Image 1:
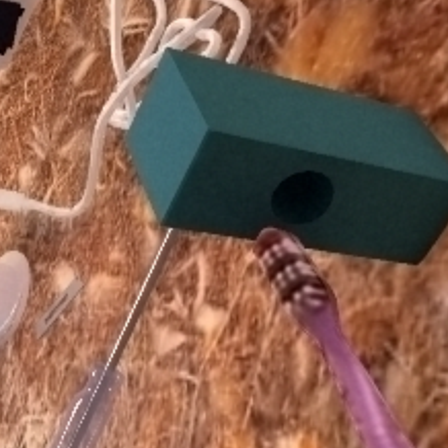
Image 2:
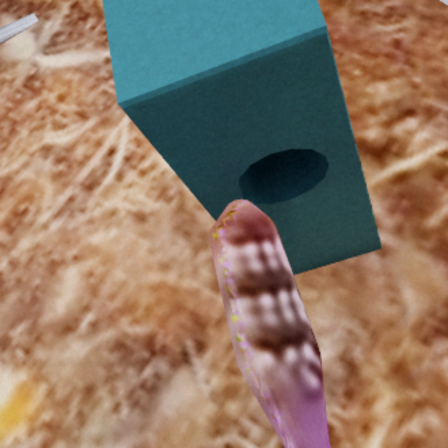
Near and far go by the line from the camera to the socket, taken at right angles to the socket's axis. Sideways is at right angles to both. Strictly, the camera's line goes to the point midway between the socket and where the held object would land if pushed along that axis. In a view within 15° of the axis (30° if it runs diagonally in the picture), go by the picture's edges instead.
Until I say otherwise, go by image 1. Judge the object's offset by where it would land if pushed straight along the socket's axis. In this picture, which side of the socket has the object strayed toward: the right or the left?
It has strayed toward the left.
